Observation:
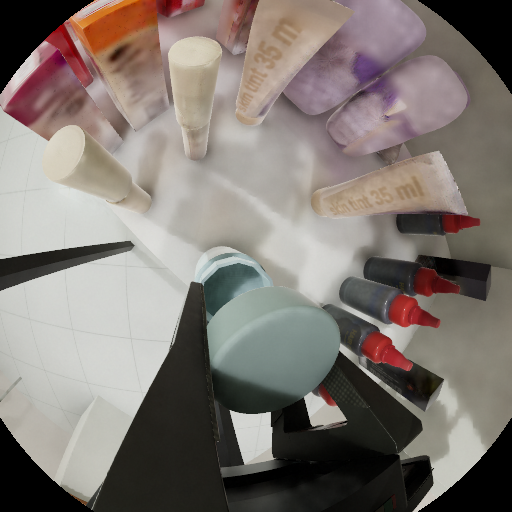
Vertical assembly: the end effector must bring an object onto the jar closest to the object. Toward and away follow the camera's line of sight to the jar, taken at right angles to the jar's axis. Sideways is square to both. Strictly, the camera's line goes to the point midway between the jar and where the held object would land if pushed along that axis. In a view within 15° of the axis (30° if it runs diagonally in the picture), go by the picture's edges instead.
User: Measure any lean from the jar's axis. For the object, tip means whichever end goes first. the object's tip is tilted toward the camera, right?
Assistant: yes
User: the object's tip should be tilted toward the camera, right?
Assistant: no
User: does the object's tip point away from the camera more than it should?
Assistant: no
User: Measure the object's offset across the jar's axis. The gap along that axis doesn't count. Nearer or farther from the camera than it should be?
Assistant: farther
